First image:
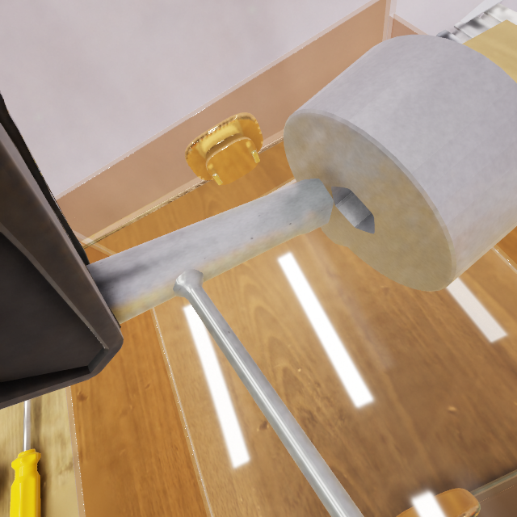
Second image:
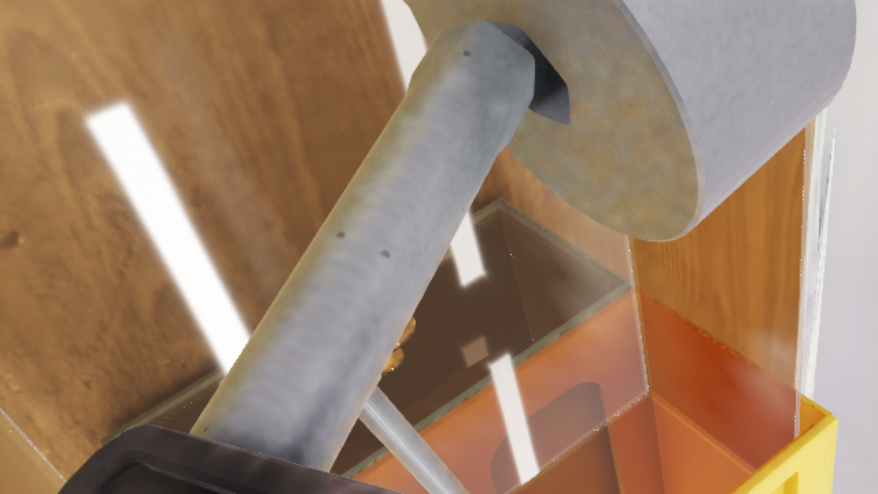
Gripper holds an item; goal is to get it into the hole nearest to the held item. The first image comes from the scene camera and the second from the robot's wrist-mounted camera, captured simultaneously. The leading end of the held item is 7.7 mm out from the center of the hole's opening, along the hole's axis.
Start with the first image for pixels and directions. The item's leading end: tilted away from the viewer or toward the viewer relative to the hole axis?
away

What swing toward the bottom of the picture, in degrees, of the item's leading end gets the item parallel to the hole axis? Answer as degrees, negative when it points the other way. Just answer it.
-11

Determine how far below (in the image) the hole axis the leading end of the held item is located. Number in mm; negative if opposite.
-10.2
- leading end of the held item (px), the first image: [315, 201]
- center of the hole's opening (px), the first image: [352, 209]
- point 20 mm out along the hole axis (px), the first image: [306, 248]
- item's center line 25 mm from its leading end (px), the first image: [254, 228]
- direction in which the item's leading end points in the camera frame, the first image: [0.80, -0.40, 0.44]
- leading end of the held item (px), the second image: [486, 64]
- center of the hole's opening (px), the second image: [526, 72]
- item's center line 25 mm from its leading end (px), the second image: [413, 190]
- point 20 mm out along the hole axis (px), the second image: [432, 150]
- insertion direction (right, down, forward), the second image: [0.75, -0.64, 0.16]
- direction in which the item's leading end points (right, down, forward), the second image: [0.42, -0.77, 0.48]
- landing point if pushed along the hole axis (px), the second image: [525, 33]
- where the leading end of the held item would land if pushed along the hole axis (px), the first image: [332, 186]
